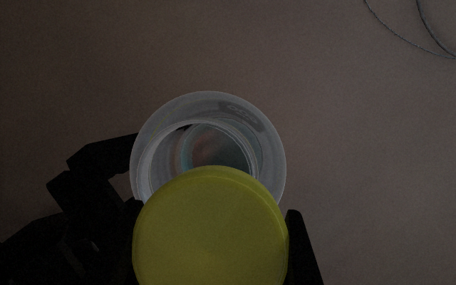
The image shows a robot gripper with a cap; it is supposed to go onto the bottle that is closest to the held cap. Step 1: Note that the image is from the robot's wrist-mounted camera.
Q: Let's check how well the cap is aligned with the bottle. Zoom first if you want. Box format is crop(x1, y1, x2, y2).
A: crop(70, 25, 330, 285)
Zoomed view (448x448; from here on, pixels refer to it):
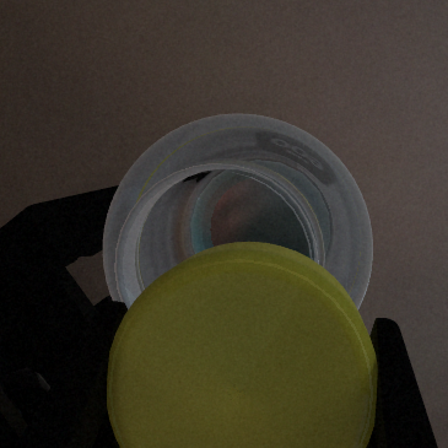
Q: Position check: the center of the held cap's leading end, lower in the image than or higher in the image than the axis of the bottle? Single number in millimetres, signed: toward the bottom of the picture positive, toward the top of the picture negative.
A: 16.2
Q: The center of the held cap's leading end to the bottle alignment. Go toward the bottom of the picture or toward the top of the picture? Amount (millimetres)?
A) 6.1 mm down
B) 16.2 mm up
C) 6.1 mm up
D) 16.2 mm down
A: B
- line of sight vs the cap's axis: 15°
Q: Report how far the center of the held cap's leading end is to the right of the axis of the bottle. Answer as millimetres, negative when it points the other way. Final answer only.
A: 6.3
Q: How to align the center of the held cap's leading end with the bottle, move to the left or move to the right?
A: left
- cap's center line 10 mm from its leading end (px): (244, 376)
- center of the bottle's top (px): (216, 265)
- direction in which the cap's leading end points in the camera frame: [0.04, -0.02, 1.00]
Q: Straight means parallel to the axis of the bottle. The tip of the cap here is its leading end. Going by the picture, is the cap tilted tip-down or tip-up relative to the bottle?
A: tip-up
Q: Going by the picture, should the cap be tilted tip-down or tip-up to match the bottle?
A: tip-down
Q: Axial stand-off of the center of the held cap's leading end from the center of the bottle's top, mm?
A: Can't tell exactly when looking along the axis: probably 0 to 7 mm. A side view would help.
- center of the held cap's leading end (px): (249, 360)
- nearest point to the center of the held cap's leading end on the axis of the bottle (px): (213, 267)
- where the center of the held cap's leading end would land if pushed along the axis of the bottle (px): (250, 355)
